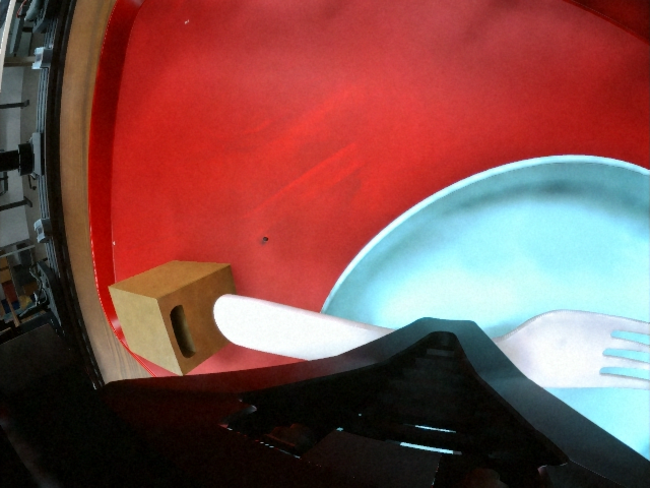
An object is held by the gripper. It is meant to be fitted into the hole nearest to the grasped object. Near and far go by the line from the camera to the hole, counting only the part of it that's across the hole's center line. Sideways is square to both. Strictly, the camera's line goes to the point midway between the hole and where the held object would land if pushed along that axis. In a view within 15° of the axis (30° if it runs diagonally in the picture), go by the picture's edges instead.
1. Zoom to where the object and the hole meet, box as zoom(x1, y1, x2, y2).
zoom(120, 190, 380, 450)
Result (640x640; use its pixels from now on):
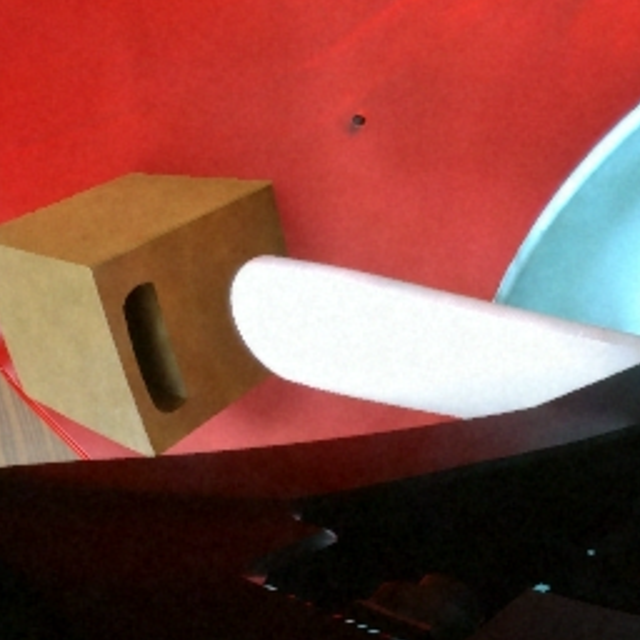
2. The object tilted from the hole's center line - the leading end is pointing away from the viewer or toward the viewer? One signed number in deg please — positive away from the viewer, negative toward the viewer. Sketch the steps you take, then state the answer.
If it were straight, the object would be seen about 44° from end-on
It's seen about 43° from end-on
Its tail end leans 44 - 43 = 1° toward the viewer, so its leading end points away from the viewer
So: 1
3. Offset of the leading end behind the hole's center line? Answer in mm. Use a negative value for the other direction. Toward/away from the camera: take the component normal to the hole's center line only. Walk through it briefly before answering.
Leading end at (238, 312), hole at (154, 352)
Gap along the axis ≈ 17.2 mm
Pushed straight in, it lands at (176, 298)
Its miss has a component of 9.7 px away from the viewer
Scale that way ≈ 4.22 px/mm
Offset = 9.7 / 4.22 = 2.3 mm
So: 2.3
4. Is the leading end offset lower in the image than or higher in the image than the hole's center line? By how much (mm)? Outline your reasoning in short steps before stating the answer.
Leading end at (238, 312), hole at (154, 352)
Gap along the axis ≈ 17.2 mm
Pushed straight in, it lands at (176, 298)
Its miss has a component of 57.9 px toward the top of the picture
Scale that way ≈ 5.43 px/mm
Offset = 57.9 / 5.43 = 10.7 mm
So: higher, 10.7 mm
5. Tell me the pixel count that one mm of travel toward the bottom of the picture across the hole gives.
5.5
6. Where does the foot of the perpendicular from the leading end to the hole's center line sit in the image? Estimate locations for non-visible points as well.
(215, 371)
